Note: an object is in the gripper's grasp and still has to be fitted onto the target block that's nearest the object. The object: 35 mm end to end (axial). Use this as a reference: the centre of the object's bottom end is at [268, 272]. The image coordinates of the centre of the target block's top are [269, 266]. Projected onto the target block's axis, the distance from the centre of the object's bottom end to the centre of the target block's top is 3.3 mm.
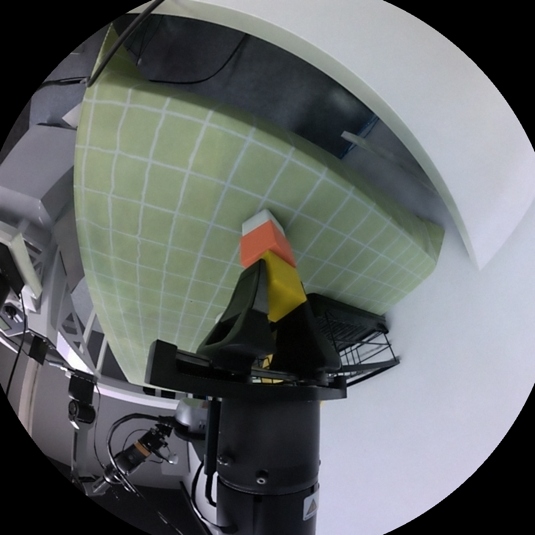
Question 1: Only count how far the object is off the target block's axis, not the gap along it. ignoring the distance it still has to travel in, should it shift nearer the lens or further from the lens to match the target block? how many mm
nearer the lens, 3.8 mm
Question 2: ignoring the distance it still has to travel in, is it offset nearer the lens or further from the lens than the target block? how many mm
further from the lens, 3.8 mm
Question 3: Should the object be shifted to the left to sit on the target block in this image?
No
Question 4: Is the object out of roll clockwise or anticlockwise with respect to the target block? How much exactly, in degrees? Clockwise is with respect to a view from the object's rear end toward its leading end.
12° anticlockwise
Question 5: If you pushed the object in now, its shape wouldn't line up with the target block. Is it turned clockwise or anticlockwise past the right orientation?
It's turned anticlockwise past it.
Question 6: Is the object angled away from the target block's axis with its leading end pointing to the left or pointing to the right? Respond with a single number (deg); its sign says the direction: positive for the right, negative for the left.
-1
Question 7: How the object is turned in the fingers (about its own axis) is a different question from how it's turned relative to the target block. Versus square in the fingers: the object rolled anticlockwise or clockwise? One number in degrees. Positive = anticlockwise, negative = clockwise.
-5
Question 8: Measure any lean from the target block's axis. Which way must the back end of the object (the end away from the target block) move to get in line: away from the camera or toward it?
Away from the camera
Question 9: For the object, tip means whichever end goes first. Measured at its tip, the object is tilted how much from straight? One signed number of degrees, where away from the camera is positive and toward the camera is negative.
+6°
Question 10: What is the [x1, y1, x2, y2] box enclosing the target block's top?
[239, 242, 297, 285]
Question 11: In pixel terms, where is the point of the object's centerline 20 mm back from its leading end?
[272, 289]
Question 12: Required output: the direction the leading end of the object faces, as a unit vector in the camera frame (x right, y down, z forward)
[-0.13, -0.63, 0.76]
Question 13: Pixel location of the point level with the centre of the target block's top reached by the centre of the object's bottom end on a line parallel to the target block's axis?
[268, 269]
